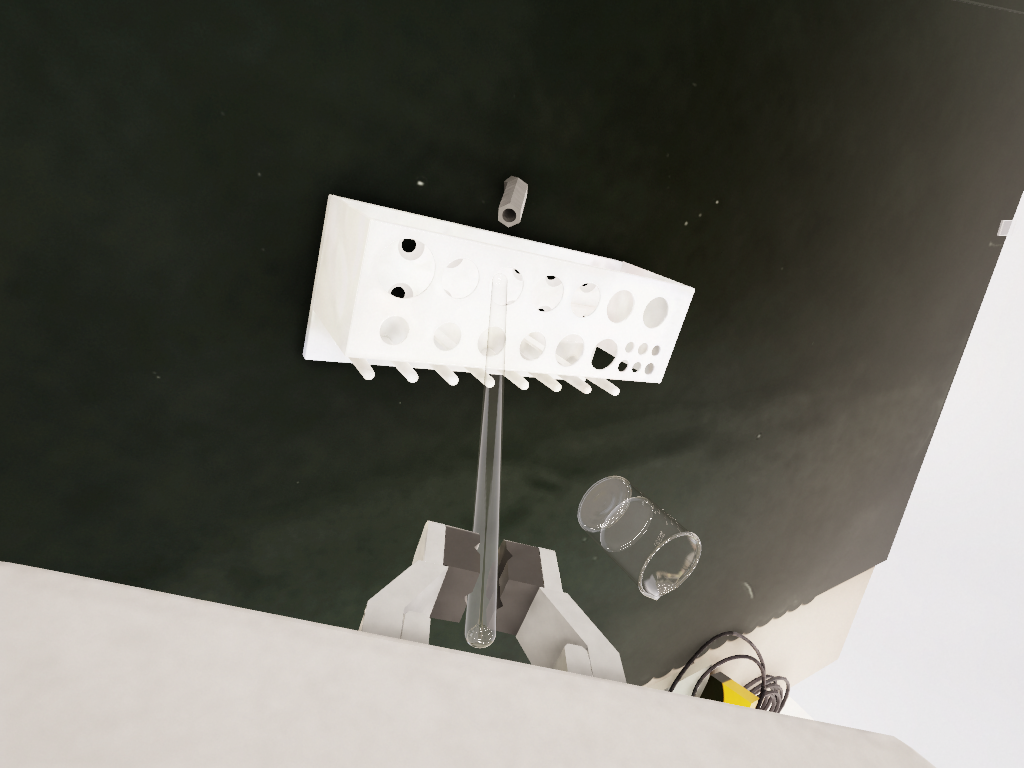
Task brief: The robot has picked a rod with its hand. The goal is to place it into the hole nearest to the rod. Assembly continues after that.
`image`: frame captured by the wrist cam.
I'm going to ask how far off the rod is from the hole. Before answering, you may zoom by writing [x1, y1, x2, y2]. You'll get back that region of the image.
[430, 160, 590, 320]
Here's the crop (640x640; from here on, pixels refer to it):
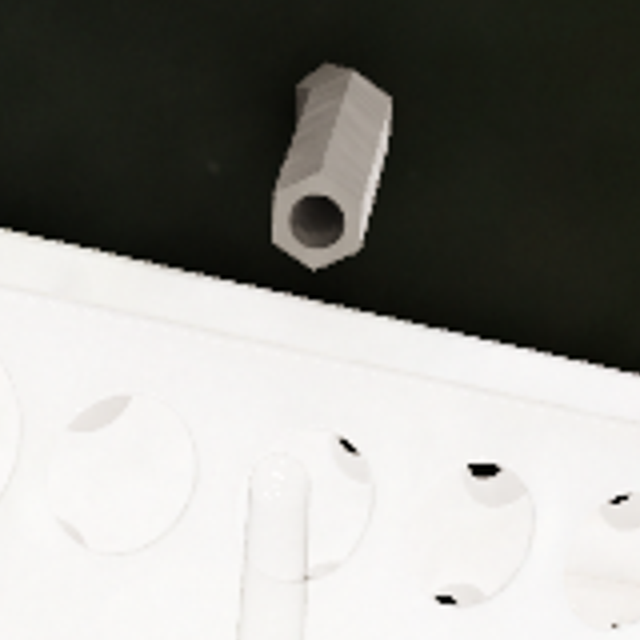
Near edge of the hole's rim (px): [324, 195]
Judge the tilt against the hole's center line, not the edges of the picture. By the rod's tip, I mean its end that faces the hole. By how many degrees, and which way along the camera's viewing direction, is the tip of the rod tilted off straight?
2° away from the camera
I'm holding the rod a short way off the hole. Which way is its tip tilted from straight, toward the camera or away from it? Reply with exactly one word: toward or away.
away
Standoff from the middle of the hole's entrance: 70.5 mm
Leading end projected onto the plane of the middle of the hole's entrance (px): [338, 265]
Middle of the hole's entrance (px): [316, 221]
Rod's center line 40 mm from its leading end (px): [271, 625]
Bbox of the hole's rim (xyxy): [288, 194, 344, 249]
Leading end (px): [280, 472]
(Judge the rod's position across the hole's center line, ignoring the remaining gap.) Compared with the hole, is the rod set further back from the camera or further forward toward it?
Further back
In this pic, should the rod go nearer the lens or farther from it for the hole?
Nearer
